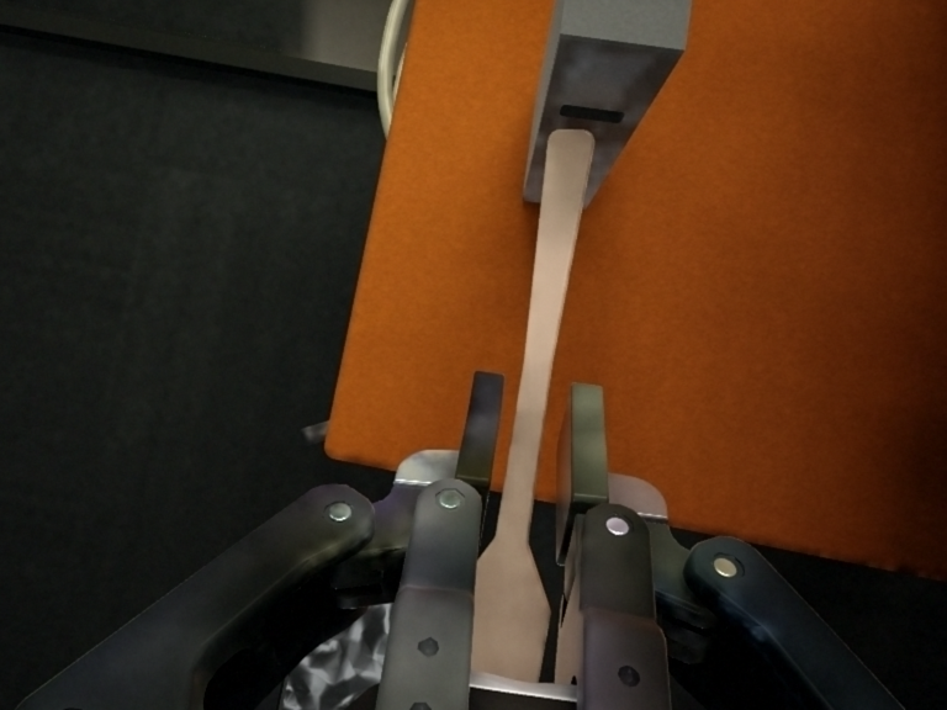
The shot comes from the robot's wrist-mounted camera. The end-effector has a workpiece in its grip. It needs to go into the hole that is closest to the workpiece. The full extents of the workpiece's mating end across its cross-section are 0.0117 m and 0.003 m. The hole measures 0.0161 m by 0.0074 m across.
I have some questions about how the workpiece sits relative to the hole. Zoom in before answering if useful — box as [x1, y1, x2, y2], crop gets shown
[470, 0, 720, 250]
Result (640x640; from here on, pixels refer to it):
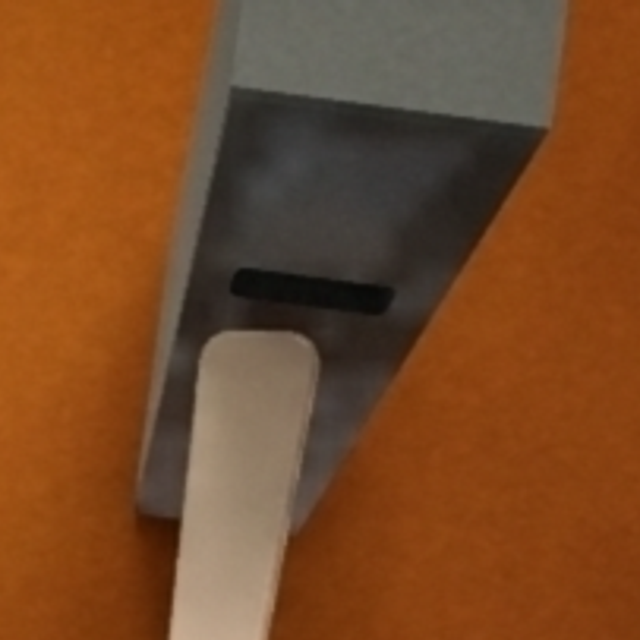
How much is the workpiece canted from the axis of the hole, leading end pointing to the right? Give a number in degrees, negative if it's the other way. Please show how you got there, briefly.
Leading end at [263, 334]
30 mm back along its center line: [219, 630]
If it were straight, that would be at [222, 632]
The difference has a component of 3.3 px to the left
At about 10.21 px/mm, that's 3.3 / 10.21 = 0.3 mm
Its back end leans asin(0.3 / 30) = 1° that way, so its leading end points to the right
Answer: 1
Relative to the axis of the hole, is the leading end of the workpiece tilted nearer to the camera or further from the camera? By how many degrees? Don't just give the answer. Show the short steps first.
If it were straight, the workpiece would be seen about 69° from end-on
It's seen about 68° from end-on
Its back end leans 69 - 68 = 1° nearer to the camera, so its leading end points further from the camera
Answer: Further, 1°
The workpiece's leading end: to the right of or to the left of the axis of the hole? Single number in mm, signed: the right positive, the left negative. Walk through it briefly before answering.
Leading end at [263, 334], hole at [311, 291]
Gap along the axis ≈ 5.6 mm
Pushed straight in, it lands at [271, 279]
Its miss has a component of 41.9 px to the left
Scale that way ≈ 10.1 px/mm
Offset = 41.9 / 10.1 = 4.1 mm
Answer: -4.1
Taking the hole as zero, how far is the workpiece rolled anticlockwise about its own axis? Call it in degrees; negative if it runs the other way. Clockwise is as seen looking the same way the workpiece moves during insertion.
17
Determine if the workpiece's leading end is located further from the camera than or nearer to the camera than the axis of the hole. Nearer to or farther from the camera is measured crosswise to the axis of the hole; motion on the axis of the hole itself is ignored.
Nearer
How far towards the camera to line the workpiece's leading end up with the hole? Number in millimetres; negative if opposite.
-2.1
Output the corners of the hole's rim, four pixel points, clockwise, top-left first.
[236, 266], [399, 288], [384, 316], [227, 295]
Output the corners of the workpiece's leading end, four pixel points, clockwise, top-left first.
[207, 327], [315, 329], [319, 342], [213, 339]
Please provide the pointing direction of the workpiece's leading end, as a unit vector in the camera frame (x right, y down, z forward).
[0.15, -0.99, 0.05]
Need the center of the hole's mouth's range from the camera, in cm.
18.5 cm
